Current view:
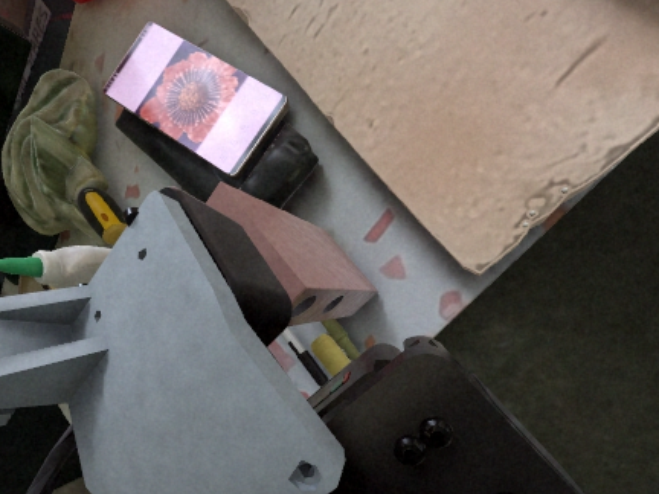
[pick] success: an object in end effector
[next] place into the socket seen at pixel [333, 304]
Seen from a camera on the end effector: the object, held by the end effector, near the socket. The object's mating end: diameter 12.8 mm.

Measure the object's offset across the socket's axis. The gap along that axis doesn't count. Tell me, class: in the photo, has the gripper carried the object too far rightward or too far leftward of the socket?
It has carried it too far leftward.
